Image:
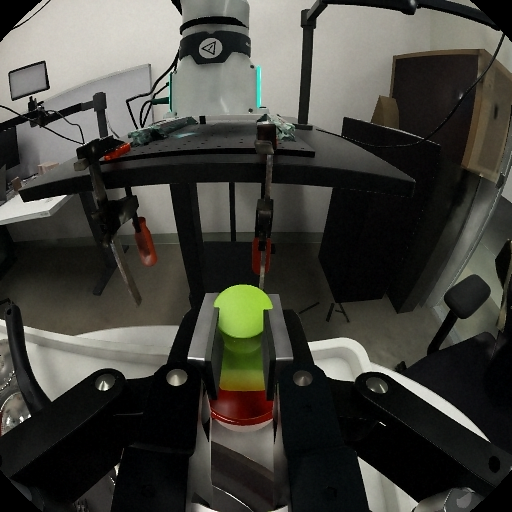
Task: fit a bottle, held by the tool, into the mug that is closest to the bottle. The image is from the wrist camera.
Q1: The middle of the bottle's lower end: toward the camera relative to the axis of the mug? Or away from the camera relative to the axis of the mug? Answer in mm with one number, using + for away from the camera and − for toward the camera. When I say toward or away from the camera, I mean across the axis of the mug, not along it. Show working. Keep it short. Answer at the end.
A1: Leading end at (244, 374), mug at (243, 372)
Gap along the axis ≈ 6.2 mm
Pushed straight in, it lands at (244, 376)
Its miss has a component of 4.6 px toward the camera
Scale that way ≈ 1.08 px/mm
Offset = 4.6 / 1.08 = 4.3 mm
So: -4.3

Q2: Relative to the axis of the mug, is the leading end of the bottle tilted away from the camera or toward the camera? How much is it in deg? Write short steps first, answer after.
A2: If it were straight, the bottle would be seen about 22° from end-on
It's seen about 11° from end-on
Its top leans 22 - 11 = 11° toward the camera, so its leading end points away from the camera
So: Away, 11 degrees

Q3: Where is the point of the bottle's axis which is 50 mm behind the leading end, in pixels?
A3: (243, 358)

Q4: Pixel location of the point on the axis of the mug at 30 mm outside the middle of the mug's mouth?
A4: (242, 356)

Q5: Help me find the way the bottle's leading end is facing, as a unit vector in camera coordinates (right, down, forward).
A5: [-0.04, 0.65, 0.76]
